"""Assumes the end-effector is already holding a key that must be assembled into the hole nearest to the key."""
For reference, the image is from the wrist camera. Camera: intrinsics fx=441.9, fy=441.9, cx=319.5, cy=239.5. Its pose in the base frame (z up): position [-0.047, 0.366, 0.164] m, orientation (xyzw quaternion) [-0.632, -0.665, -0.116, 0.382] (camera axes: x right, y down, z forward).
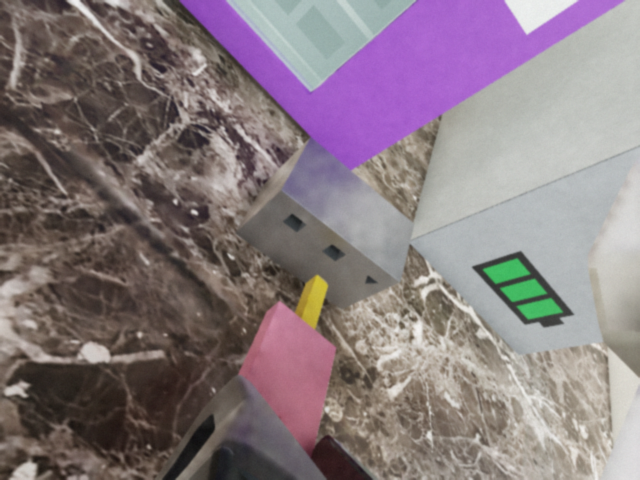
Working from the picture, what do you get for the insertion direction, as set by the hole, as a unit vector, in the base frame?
[-0.86, 0.51, 0.00]
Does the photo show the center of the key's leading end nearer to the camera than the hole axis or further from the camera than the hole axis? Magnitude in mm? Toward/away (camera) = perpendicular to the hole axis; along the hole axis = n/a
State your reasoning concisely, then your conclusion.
Leading end at (318, 280), hole at (333, 252)
Gap along the axis ≈ 12.9 mm
Pushed straight in, it lands at (326, 258)
Its miss has a component of 7.5 px further from the camera
Scale that way ≈ 1.4 px/mm
Offset = 7.5 / 1.4 = 5.4 mm
Answer: 5.4 mm further
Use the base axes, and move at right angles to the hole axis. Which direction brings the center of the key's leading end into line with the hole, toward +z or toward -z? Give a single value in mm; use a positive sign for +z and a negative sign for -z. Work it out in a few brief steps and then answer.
Move to the right ≈ 1.9 mm, along [0.43, 0.74, 0.51]
Move further from the camera ≈ -5.3 mm, along [0.26, 0.44, -0.86]
z: 1.9 × 0.51 + -5.3 × -0.86 = 5.5 mm
Answer: 5.5
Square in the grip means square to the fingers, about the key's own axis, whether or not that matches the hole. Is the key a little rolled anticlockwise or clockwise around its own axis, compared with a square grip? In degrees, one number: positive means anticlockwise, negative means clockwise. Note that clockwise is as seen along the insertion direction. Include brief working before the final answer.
Across its leading end, its midline runs from (313, 276) to (323, 284)
Square in the fingers, that would run from (313, 276) to (323, 284)
So it's rolled about 0°
Answer: 0
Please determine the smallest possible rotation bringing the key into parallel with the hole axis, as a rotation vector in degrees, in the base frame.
[9, 15, 8]
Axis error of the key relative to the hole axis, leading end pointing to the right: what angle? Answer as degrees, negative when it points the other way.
-2
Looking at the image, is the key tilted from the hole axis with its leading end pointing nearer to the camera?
No
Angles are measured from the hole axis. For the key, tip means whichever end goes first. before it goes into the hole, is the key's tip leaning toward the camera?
no
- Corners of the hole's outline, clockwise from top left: (321, 251), (332, 244), (346, 254), (335, 261)
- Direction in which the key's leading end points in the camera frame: [0.19, -0.50, 0.85]
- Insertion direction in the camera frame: [0.30, -0.71, 0.63]
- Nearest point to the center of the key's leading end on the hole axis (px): (325, 275)
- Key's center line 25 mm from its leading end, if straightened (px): (298, 330)
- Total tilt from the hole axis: 19°
